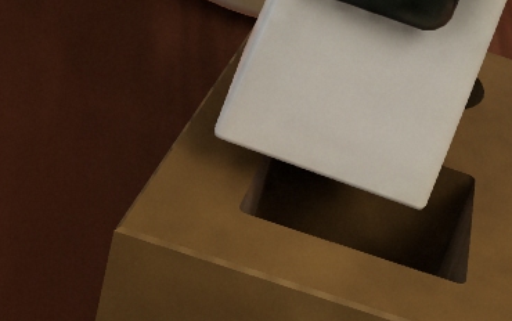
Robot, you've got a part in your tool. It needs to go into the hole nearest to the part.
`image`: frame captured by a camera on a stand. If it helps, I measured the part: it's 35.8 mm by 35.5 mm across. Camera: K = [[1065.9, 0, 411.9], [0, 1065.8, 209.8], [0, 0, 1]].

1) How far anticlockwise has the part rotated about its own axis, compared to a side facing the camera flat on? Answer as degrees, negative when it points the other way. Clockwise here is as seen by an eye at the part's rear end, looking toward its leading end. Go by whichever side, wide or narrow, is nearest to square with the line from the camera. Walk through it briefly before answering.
Across its leading end, its midline runs from (228, 89) to (424, 161)
Square to the camera, that would run from (230, 85) to (423, 166)
So it's rolled about 5° anticlockwise
Final answer: 5
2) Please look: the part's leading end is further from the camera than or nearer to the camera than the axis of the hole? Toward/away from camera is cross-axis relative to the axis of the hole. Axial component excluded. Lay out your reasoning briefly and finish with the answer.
Leading end at (328, 126), hole at (367, 192)
Gap along the axis ≈ 5.6 mm
Pushed straight in, it lands at (319, 154)
Its miss has a component of 21.1 px further from the camera
Scale that way ≈ 2.79 px/mm
Offset = 21.1 / 2.79 = 7.6 mm
Final answer: Further
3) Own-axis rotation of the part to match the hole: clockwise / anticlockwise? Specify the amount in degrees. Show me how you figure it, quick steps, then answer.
Across its leading end, its midline runs from (228, 89) to (424, 161)
Matched to the hole, that would run from (230, 86) to (423, 166)
So it's rolled about 5° anticlockwise
Final answer: 5° clockwise
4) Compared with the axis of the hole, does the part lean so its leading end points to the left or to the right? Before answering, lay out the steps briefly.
Leading end at (328, 126)
10 mm back along its center line: (348, 77)
If it were straight, that would be at (344, 75)
The difference has a component of 4.7 px to the right
At about 6.01 px/mm, that's 4.7 / 6.01 = 0.8 mm
Its rear end leans asin(0.8 / 10) = 5° that way, so its leading end points to the left
Final answer: Left
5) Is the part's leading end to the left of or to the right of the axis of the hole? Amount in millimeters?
9.9 mm left
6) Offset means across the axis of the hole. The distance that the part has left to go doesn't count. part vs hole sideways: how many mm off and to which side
9.9 mm, left
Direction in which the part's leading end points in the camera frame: [-0.38, 0.79, 0.49]
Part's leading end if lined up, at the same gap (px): (377, 164)
